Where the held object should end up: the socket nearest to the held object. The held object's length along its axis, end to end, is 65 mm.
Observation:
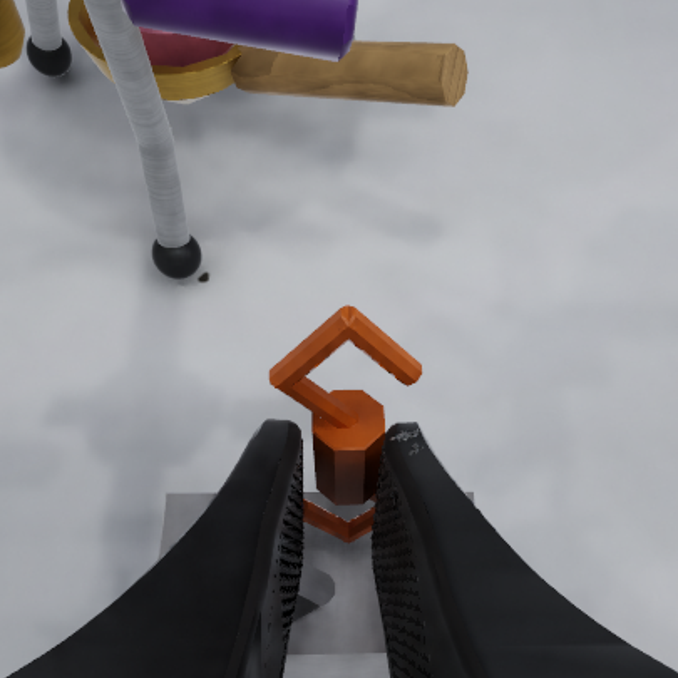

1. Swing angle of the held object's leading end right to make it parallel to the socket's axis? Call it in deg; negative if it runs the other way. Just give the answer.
1
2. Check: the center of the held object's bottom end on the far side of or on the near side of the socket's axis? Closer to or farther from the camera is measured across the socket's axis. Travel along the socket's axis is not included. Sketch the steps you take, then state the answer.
Leading end at (348, 536), socket at (265, 589)
Gap along the axis ≈ 2.4 mm
Pushed straight in, it lands at (348, 541)
Its miss has a component of 34.9 px to the far side
Scale that way ≈ 4.8 px/mm
Offset = 34.9 / 4.8 = 7.3 mm
So: Far side
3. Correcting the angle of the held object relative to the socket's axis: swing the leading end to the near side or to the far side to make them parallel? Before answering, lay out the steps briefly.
If it were straight, the held object would be seen about 22° from end-on
It's seen about 25° from end-on
Its tail end leans 25 - 22 = 3° to the far side, so its leading end points to the near side
So: Far side
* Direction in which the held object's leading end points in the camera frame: [-0.07, 0.50, 0.86]
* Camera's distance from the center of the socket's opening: 15.3 cm
